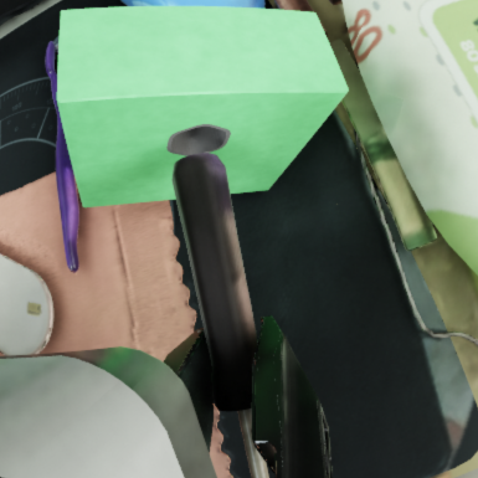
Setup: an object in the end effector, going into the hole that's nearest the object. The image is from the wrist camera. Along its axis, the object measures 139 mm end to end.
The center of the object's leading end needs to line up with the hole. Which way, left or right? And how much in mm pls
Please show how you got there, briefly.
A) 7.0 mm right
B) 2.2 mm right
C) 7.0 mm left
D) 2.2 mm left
Leading end at (195, 158), hole at (198, 141)
Gap along the axis ≈ 6.6 mm
Pushed straight in, it lands at (192, 142)
Its miss has a component of 6.1 px left
Scale that way ≈ 2.78 px/mm
Offset = 6.1 / 2.78 = 2.2 mm
Answer: B
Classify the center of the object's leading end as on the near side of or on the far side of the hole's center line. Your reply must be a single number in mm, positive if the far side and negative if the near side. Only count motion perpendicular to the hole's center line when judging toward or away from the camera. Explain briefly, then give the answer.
Leading end at (195, 158), hole at (198, 141)
Gap along the axis ≈ 6.6 mm
Pushed straight in, it lands at (192, 142)
Its miss has a component of 0.4 px to the near side
Scale that way ≈ 1.28 px/mm
Offset = 0.4 / 1.28 = 0.3 mm
Answer: -0.3
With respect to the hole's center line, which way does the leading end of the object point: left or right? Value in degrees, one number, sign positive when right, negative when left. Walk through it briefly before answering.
Leading end at (195, 158)
50 mm back along its center line: (223, 300)
If it were straight, that would be at (221, 299)
The difference has a component of 2.3 px right
At about 3.11 px/mm, that's 2.3 / 3.11 = 0.7 mm
Its tail end leans asin(0.7 / 50) = 1° that way, so its leading end points left
Answer: -1
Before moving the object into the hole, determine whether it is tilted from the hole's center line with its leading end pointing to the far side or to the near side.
Near side
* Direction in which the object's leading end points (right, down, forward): [-0.19, -0.94, 0.29]
